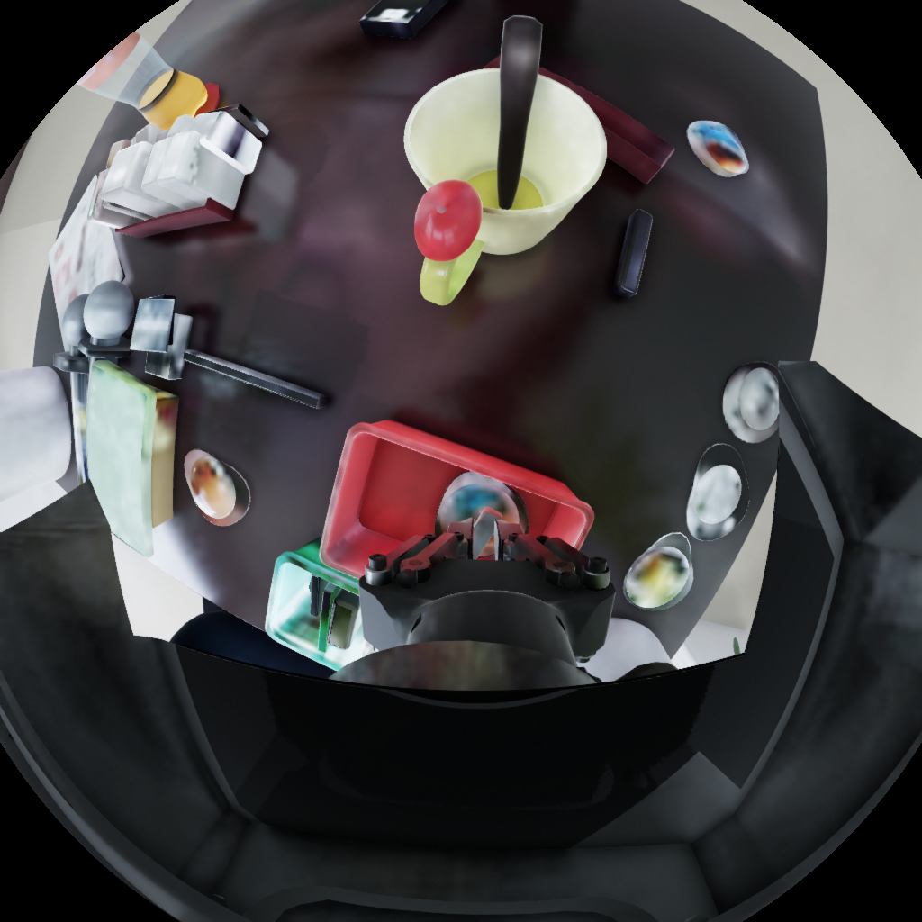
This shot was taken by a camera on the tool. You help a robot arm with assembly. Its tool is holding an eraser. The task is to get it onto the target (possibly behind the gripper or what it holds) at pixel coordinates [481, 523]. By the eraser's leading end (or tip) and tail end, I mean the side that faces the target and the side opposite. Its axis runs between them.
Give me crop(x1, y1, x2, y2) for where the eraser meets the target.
crop(450, 470, 560, 580)
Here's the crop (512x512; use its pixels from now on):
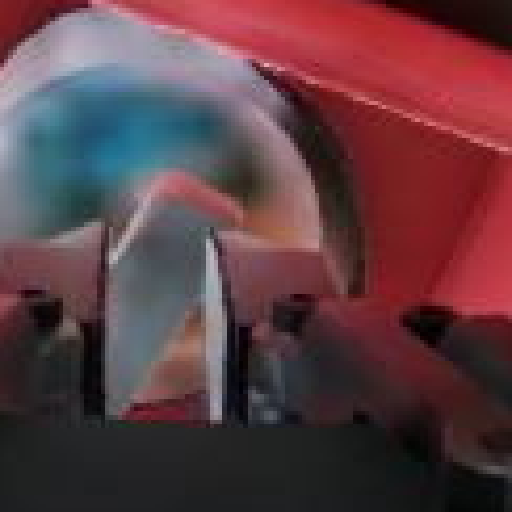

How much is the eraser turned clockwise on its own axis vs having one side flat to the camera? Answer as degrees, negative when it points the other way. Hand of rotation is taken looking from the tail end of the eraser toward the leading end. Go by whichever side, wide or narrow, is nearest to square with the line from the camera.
27

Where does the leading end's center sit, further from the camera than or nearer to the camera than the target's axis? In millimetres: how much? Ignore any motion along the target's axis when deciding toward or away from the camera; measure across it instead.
0.3 mm nearer

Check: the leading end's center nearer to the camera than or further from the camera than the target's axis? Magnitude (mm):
0.3 mm nearer

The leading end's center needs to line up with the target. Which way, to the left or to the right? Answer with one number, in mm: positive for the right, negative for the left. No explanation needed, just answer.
0.3

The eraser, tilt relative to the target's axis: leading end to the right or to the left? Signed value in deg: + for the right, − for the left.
0

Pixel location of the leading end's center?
(142, 283)

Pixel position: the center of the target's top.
(146, 249)

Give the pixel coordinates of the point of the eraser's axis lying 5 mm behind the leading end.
(142, 300)

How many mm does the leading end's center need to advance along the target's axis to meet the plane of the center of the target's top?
13.0 mm

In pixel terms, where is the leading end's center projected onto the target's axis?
(145, 285)

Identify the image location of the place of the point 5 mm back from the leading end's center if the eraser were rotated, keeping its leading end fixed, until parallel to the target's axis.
(142, 298)

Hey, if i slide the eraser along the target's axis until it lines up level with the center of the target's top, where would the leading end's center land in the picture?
(144, 247)
